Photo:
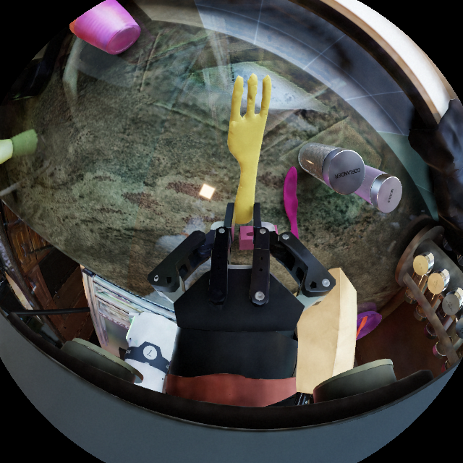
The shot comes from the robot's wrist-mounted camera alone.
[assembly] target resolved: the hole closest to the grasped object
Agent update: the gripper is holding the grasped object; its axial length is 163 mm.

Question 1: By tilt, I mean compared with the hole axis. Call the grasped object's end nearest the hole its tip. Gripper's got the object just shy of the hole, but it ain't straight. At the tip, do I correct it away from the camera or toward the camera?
Toward
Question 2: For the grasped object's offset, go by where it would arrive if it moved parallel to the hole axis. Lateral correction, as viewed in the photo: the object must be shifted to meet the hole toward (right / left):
Right
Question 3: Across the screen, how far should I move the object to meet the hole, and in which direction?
19 mm to the right
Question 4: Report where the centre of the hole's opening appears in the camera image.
(255, 234)
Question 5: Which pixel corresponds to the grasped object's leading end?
(241, 223)
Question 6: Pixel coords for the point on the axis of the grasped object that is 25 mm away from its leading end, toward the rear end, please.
(242, 212)
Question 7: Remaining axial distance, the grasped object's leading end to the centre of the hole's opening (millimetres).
Hard to tell from this far: roughly 1 to 25 mm. A closer look would settle it.
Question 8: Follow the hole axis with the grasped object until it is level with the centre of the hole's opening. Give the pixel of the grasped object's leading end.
(240, 231)
